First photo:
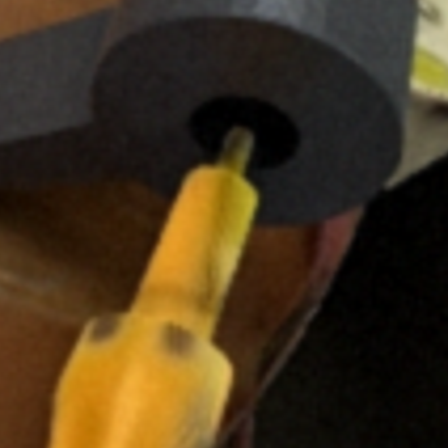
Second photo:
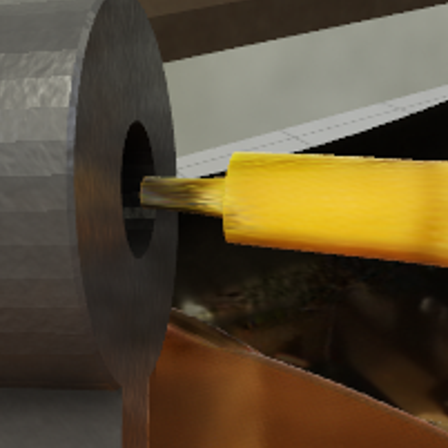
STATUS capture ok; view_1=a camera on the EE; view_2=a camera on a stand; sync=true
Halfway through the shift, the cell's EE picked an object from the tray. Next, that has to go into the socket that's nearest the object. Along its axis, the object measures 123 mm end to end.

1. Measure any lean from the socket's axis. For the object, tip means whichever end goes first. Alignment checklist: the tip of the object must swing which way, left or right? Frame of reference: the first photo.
left

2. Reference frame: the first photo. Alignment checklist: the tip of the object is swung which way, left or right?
right
